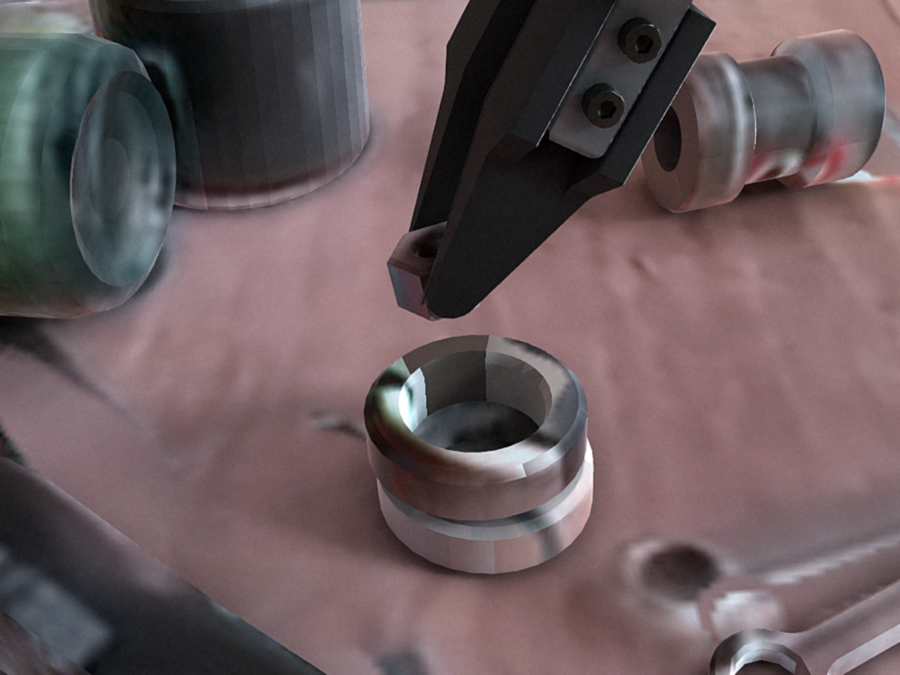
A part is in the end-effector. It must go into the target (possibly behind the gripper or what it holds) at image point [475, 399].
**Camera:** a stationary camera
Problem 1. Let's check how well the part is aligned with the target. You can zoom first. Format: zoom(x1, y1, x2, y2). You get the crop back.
zoom(250, 180, 570, 500)
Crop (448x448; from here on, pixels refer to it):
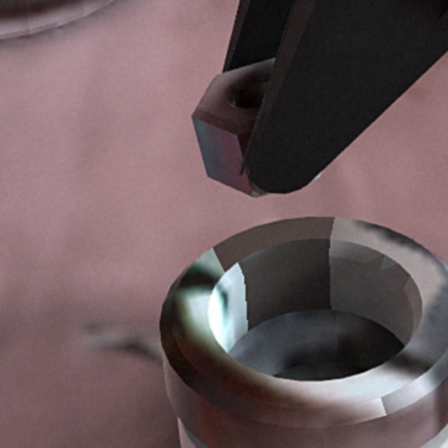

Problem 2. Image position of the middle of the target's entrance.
(314, 307)

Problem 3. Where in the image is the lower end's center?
(274, 162)

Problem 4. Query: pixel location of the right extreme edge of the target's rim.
(419, 302)

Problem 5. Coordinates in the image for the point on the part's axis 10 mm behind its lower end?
(256, 90)

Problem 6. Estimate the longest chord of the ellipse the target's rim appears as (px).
208 px

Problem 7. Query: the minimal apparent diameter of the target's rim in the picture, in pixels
139 px

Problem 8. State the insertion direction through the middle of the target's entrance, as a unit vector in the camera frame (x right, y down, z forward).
[0.04, 0.78, 0.63]

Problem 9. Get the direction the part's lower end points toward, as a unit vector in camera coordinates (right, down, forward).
[0.20, 0.81, 0.56]

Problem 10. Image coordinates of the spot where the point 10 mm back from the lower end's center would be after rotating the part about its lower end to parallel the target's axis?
(270, 92)

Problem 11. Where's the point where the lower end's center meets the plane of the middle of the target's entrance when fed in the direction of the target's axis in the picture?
(279, 278)

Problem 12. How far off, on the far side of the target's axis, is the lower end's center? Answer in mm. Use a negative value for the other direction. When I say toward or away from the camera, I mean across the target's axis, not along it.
5.6

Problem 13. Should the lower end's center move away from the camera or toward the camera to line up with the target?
Toward

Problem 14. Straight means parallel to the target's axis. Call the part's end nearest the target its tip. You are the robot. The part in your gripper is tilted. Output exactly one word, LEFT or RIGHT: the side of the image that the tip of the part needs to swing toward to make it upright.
LEFT

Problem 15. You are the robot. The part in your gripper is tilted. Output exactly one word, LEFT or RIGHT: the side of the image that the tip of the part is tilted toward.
RIGHT

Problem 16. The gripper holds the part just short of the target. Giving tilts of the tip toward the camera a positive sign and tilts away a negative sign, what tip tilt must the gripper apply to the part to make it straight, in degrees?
-4°

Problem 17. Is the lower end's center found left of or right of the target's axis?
Left
